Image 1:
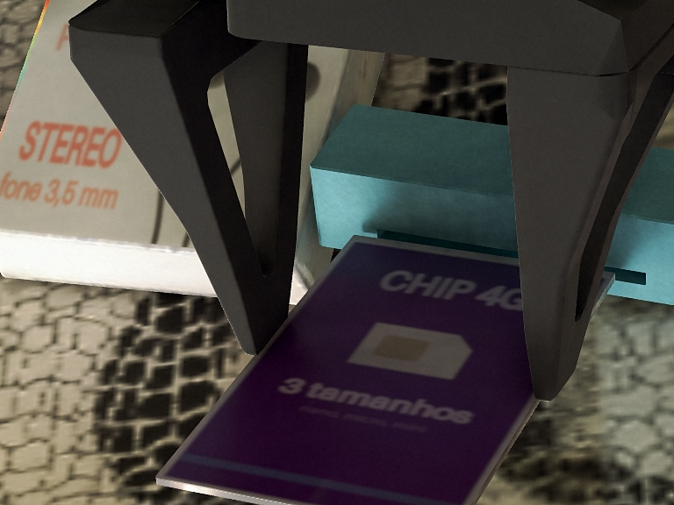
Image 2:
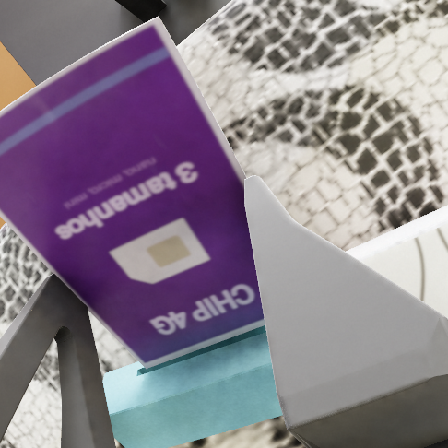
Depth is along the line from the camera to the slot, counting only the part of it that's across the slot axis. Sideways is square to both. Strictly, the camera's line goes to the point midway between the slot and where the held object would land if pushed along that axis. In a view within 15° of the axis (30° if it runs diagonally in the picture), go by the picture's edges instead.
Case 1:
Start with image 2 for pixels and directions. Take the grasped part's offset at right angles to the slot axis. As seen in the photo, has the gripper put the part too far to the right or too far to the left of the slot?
It has put it too far to the right.
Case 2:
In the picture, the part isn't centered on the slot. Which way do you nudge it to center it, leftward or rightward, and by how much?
Leftward, 4 mm
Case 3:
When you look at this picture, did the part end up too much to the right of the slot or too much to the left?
right
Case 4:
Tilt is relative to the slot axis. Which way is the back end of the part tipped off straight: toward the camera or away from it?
The back end is tipped toward the camera.
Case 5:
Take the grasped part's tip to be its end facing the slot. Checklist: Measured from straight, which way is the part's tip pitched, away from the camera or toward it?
The tip is pitched 6° away from the camera.
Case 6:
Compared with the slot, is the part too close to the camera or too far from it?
Too close
